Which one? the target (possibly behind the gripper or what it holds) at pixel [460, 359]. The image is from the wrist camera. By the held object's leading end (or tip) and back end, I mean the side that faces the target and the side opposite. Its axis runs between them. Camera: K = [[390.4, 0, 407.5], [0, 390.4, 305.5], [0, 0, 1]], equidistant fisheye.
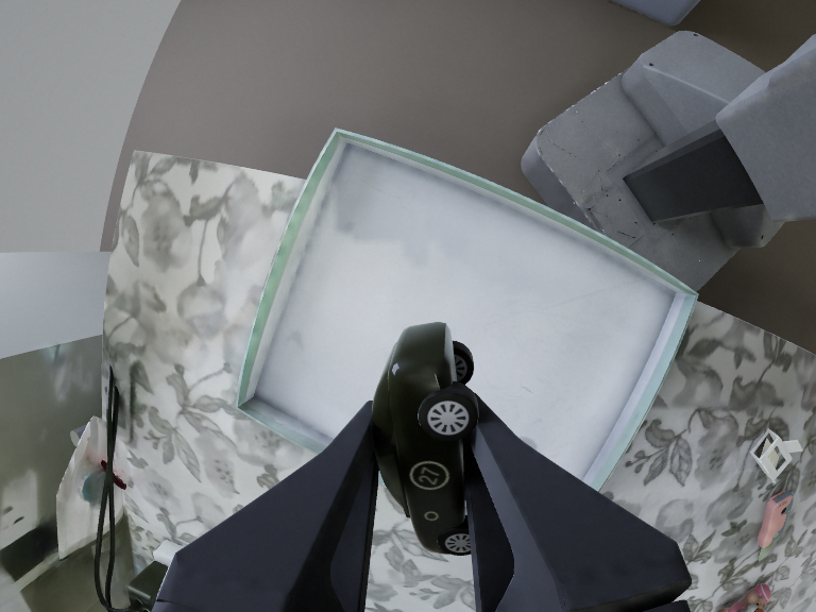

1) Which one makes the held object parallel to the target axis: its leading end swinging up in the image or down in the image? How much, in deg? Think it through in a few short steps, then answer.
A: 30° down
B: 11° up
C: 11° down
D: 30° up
Leading end at (447, 422)
30 mm back along its center line: (444, 487)
If it were straight, that would be at (444, 469)
The difference has a component of 18.8 px down in the image
At about 3.32 px/mm, that's 18.8 / 3.32 = 5.7 mm
Its back end leans asin(5.7 / 30) = 11° that way, so its leading end points up in the image
Answer: C
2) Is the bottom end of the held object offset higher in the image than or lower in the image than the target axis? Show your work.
Leading end at (447, 422), target at (460, 359)
Gap along the axis ≈ 144.0 mm
Pushed straight in, it lands at (451, 338)
Its miss has a component of 21.4 px up in the image
Scale that way ≈ 1.44 px/mm
Offset = 21.4 / 1.44 = 14.9 mm
Answer: higher
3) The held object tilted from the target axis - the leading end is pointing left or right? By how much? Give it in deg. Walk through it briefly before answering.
Leading end at (447, 422)
30 mm back along its center line: (444, 487)
If it were straight, that would be at (444, 469)
The difference has a component of 0.9 px right
At about 4.01 px/mm, that's 0.9 / 4.01 = 0.2 mm
Its back end leans asin(0.2 / 30) = 0° that way
Answer: 0°
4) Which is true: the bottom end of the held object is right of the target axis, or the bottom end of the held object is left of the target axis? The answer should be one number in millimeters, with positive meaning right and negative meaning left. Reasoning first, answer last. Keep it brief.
Leading end at (447, 422), target at (460, 359)
Gap along the axis ≈ 144.0 mm
Pushed straight in, it lands at (451, 338)
Its miss has a component of 9.0 px left
Scale that way ≈ 1.47 px/mm
Offset = 9.0 / 1.47 = 6.1 mm
Answer: -6.1
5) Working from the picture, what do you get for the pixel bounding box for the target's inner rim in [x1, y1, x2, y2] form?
[230, 126, 698, 545]
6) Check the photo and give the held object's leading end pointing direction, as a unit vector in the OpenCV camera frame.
[0.11, -0.29, 0.95]
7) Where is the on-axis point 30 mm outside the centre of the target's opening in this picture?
(460, 371)
